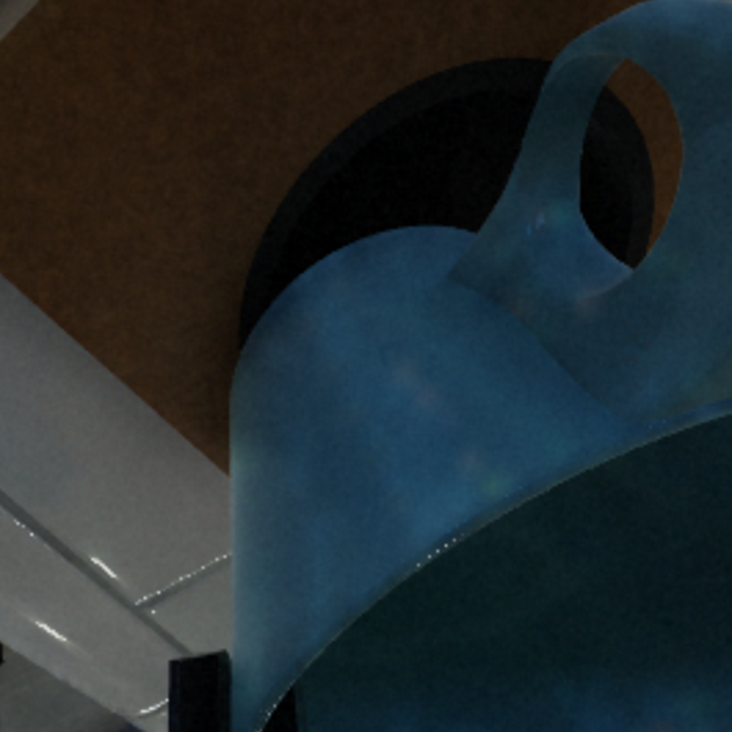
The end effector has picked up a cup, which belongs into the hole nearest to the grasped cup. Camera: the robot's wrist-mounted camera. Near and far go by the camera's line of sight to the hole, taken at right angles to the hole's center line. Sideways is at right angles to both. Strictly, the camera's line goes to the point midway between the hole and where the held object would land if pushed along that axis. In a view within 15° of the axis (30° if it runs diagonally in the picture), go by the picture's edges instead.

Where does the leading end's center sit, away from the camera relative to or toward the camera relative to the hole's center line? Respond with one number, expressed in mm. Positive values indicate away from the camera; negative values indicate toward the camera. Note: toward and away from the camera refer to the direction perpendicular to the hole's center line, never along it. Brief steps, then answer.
Leading end at (378, 376), hole at (448, 308)
Gap along the axis ≈ 1.2 mm
Pushed straight in, it lands at (376, 373)
Its miss has a component of 5.4 px away from the camera
Scale that way ≈ 3.91 px/mm
Offset = 5.4 / 3.91 = 1.4 mm
Final answer: +1.4
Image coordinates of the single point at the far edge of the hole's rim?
(519, 410)
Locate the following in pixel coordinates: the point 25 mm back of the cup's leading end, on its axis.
(434, 457)
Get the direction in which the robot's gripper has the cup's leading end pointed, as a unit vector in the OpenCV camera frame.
[-0.26, -0.69, 0.68]
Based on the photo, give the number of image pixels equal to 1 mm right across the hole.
5.7
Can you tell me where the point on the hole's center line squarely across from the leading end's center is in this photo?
(451, 311)
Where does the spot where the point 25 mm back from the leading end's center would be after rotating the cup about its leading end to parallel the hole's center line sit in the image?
(433, 456)
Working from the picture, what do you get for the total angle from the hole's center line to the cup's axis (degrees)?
1°
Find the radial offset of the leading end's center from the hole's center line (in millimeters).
17.7 mm
